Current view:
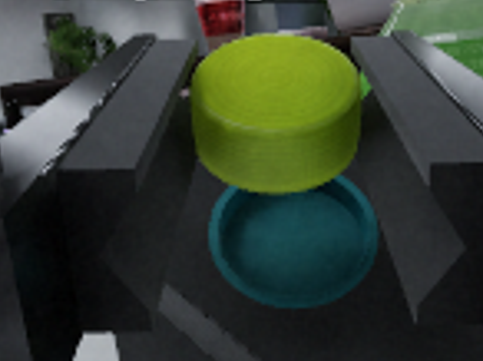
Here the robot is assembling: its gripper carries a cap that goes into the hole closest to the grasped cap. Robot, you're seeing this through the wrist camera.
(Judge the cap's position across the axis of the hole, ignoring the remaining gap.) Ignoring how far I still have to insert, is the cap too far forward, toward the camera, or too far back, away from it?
It's too far back.
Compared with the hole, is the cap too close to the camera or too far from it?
Too far
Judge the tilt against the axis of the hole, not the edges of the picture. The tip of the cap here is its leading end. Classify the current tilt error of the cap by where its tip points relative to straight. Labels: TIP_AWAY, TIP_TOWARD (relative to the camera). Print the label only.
TIP_TOWARD
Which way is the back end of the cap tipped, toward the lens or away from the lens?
Away from the lens
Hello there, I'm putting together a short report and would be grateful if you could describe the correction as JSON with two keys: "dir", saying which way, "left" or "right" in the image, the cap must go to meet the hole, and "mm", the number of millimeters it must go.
{"dir": "right", "mm": 3.7}
